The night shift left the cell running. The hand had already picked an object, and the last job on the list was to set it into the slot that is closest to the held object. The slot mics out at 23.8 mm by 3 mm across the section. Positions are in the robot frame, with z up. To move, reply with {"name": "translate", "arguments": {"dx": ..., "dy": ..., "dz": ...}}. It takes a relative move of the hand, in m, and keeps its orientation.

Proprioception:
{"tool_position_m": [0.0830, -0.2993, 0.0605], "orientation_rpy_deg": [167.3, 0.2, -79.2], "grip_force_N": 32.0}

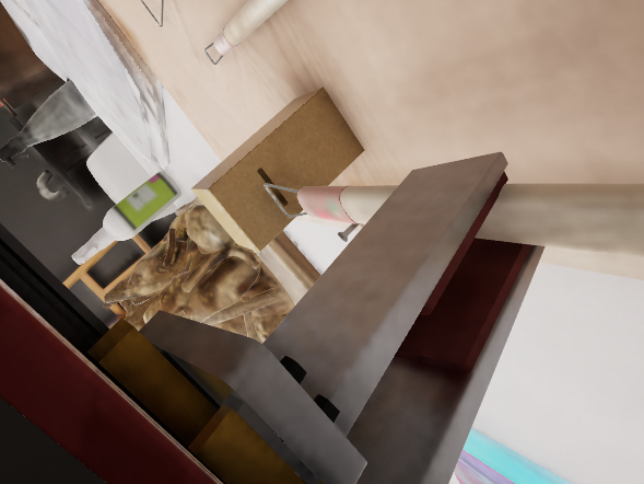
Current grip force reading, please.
32.0 N
